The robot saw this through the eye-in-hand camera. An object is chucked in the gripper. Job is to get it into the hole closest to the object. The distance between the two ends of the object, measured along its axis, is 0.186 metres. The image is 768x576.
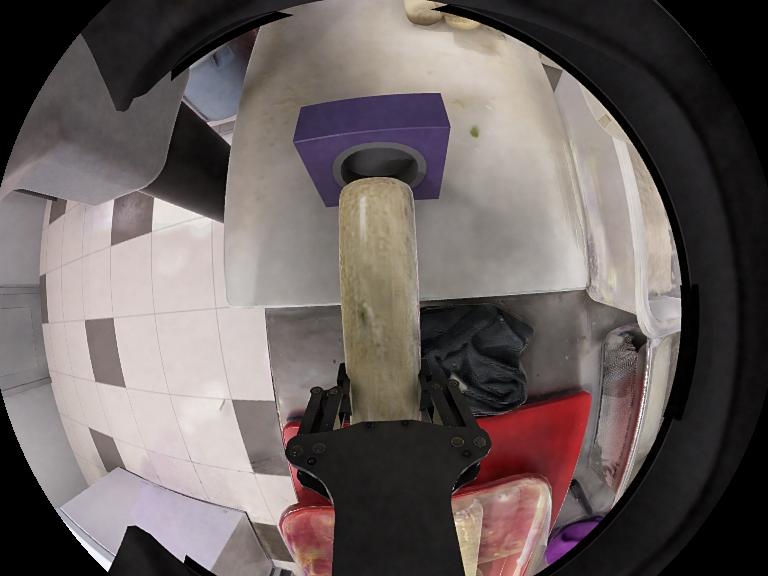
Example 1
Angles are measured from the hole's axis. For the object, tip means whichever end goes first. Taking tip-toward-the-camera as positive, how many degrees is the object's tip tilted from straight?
15 degrees
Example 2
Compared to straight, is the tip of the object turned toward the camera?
Yes
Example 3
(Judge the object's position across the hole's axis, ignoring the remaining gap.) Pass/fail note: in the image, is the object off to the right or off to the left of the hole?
Off to the left
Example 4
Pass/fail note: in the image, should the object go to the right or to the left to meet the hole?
To the right
